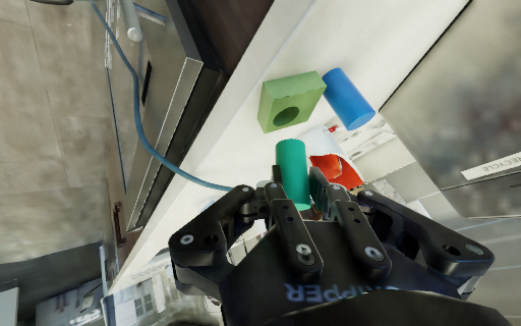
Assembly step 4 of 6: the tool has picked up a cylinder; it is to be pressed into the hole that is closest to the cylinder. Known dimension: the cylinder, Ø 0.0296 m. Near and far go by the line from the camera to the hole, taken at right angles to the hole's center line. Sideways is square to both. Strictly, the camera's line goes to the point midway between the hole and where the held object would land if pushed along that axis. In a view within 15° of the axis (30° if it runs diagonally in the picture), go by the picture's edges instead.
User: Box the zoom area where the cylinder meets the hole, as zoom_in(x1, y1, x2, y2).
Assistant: zoom_in(230, 90, 360, 220)
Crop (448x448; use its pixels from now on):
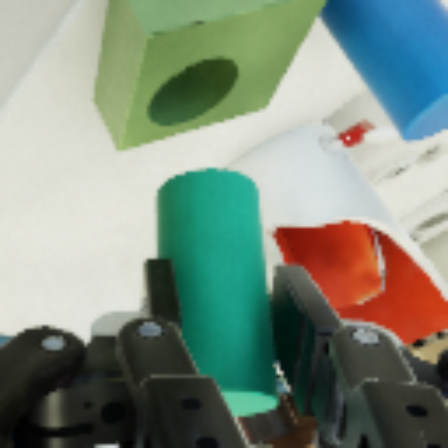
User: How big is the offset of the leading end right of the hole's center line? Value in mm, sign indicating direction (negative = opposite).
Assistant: -10.8
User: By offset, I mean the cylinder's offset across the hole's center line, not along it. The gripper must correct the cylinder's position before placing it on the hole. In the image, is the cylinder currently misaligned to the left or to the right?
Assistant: To the left
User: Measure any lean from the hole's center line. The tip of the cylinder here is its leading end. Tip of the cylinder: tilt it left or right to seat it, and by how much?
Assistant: Left by 20.5°
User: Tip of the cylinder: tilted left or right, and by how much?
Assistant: Right by 20.5°
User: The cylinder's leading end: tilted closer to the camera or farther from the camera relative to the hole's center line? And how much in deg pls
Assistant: Farther, 12.8°
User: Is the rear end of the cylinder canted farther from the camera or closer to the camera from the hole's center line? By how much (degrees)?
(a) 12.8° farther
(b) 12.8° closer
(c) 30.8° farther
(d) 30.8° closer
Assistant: b
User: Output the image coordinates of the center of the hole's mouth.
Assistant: (193, 93)
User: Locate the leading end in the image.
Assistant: (206, 195)
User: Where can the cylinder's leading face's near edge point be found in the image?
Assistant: (194, 168)
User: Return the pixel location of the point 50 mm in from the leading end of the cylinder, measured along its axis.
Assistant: (215, 363)
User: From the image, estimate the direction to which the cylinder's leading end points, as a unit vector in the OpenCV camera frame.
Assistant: [0.02, -0.90, 0.43]
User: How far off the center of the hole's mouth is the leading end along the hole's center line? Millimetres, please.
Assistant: 32.0 mm
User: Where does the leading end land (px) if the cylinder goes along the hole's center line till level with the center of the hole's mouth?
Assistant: (160, 108)
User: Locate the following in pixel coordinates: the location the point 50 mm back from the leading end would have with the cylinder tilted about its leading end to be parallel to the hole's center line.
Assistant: (289, 352)
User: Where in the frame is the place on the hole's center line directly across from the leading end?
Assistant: (241, 179)
